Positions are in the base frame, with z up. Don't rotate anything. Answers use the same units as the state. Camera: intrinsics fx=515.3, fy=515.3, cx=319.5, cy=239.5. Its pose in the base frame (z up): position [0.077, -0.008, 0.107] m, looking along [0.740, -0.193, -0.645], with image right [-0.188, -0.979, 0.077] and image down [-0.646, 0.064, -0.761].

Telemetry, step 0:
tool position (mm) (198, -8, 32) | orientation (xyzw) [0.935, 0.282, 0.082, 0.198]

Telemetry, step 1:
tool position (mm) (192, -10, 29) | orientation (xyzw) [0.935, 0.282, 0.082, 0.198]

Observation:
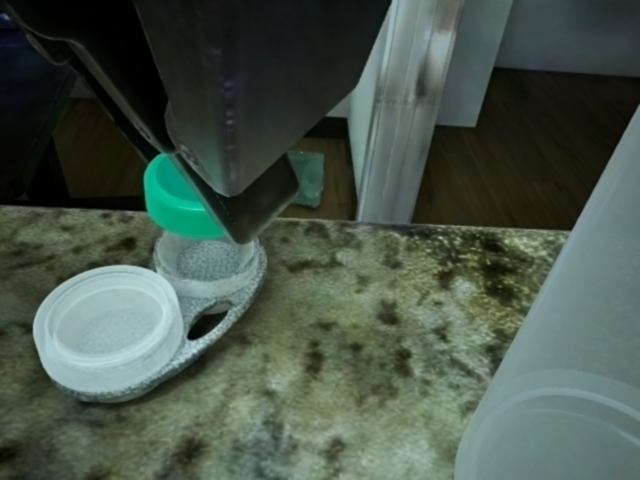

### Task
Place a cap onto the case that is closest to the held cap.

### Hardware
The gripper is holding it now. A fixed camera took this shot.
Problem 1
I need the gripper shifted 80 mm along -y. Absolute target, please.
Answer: (192, -90, 29)
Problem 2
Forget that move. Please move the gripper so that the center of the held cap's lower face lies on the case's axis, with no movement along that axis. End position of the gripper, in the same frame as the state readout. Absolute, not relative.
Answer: (187, -9, 29)
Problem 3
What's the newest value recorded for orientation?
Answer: [0.935, 0.282, 0.082, 0.198]
